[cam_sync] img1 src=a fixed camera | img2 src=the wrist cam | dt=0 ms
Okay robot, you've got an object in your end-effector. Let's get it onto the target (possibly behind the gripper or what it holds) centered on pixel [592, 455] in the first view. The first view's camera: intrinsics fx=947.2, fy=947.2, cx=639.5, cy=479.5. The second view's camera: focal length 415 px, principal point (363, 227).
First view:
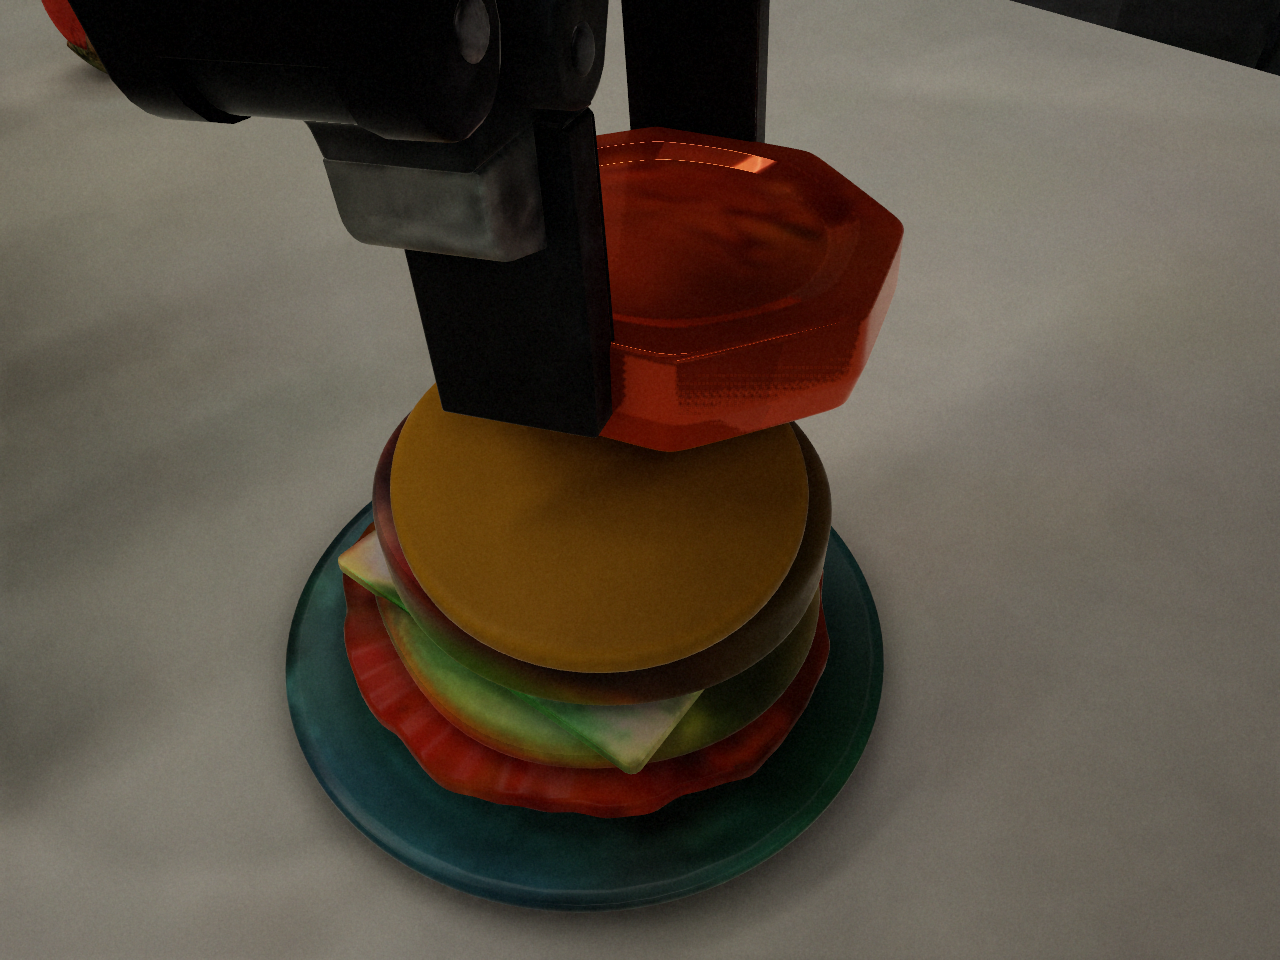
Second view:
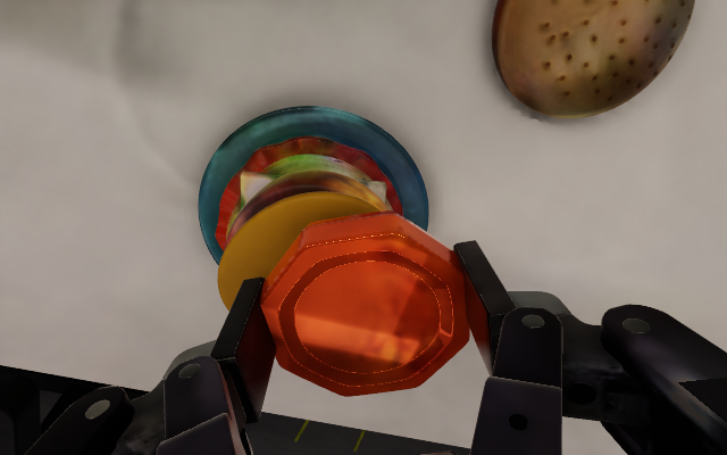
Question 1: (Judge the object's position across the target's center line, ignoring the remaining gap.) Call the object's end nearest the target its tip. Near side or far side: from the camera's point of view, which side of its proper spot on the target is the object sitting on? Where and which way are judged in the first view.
Far side
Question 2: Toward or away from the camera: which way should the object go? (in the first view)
Toward the camera
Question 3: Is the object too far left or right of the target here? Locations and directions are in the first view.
right
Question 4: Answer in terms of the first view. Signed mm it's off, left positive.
-10 mm
